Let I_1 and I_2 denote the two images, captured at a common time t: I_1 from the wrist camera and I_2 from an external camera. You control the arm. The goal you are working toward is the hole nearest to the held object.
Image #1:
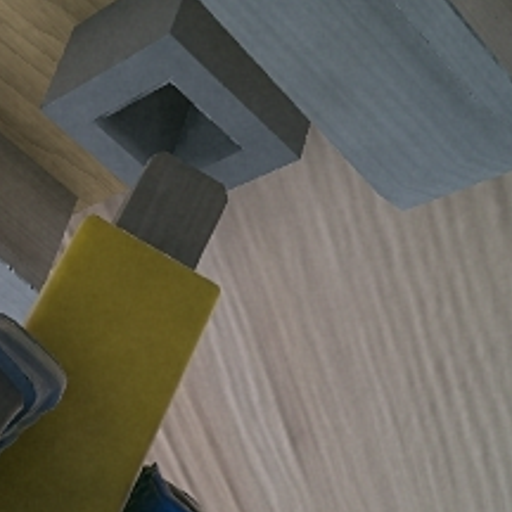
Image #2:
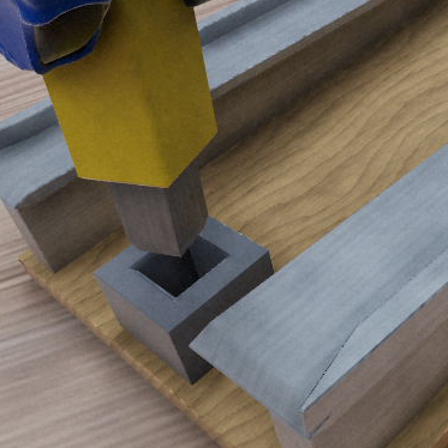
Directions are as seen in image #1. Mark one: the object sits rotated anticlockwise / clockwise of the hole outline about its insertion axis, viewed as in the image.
anticlockwise
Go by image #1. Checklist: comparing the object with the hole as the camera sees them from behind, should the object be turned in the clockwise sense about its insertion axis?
Yes
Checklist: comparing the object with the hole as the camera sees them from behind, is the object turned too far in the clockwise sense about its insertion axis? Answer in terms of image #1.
No
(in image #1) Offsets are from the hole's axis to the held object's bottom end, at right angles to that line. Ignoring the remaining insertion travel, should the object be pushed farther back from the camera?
Yes.
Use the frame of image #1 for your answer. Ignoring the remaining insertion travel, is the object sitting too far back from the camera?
No.
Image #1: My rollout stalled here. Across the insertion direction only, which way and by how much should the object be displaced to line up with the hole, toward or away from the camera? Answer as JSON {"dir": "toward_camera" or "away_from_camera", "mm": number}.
{"dir": "away_from_camera", "mm": 3.1}
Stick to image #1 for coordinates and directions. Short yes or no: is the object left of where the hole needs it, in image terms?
No
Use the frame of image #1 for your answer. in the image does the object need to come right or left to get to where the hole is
left
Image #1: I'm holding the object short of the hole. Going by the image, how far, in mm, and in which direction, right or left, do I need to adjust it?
4.4 mm, left
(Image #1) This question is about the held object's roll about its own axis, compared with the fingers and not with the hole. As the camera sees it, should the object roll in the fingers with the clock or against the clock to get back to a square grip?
with the clock
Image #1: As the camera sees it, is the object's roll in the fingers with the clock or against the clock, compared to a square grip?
against the clock
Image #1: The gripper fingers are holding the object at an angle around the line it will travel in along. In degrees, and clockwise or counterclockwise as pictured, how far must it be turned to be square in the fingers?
21.5 degrees, clockwise
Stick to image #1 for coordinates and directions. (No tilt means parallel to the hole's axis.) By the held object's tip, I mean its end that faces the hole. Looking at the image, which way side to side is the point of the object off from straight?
Right
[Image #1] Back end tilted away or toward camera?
toward
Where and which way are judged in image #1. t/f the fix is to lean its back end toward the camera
false
